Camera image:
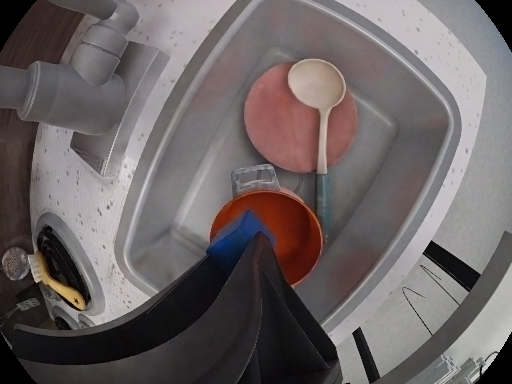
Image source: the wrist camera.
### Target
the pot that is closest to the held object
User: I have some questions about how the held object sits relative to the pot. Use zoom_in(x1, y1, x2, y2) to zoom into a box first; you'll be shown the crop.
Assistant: zoom_in(130, 100, 400, 370)
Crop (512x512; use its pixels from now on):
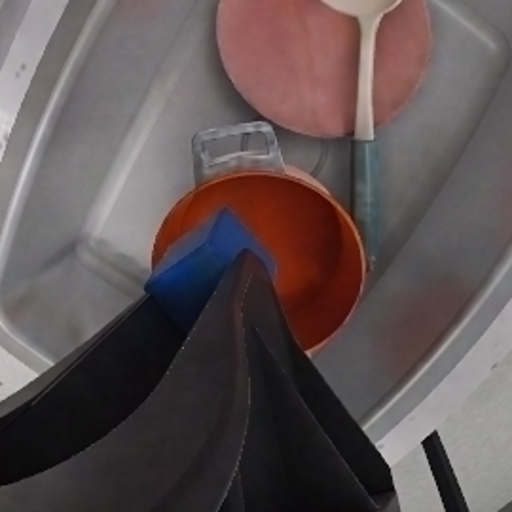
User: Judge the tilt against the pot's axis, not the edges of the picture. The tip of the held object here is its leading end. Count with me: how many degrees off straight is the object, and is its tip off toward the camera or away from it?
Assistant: 8 degrees, toward the camera.
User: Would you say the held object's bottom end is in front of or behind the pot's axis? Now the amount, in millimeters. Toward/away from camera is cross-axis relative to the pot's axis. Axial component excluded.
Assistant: 11 mm in front
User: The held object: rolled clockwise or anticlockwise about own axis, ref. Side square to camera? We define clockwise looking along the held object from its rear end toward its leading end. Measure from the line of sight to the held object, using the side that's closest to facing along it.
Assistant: clockwise
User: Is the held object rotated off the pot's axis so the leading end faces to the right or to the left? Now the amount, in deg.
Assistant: 2° right
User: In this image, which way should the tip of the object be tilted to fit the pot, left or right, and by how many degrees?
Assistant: Left, 2 degrees
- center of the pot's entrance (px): (257, 279)
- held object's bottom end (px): (222, 254)
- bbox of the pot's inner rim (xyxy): [155, 175, 361, 361]
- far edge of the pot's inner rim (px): (238, 359)
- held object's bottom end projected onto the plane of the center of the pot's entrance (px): (225, 245)
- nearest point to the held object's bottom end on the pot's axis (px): (256, 289)
